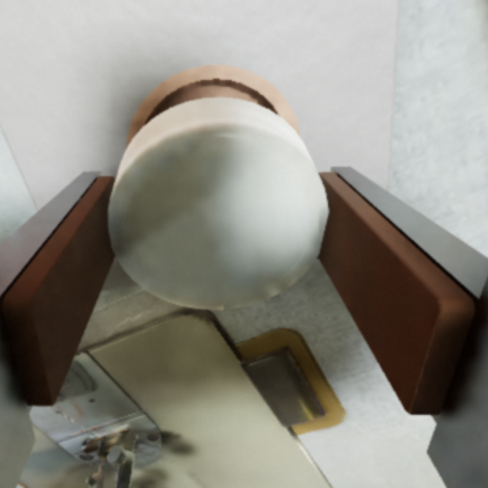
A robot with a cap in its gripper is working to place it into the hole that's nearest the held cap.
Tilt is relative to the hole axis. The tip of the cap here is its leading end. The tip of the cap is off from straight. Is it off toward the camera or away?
toward

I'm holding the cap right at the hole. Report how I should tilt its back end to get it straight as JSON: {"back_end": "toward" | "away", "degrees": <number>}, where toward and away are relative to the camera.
{"back_end": "toward", "degrees": 6}

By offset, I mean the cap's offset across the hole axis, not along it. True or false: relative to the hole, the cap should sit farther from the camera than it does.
True

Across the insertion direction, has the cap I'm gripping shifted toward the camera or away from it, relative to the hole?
It has shifted toward the camera.

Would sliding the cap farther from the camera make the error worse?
No
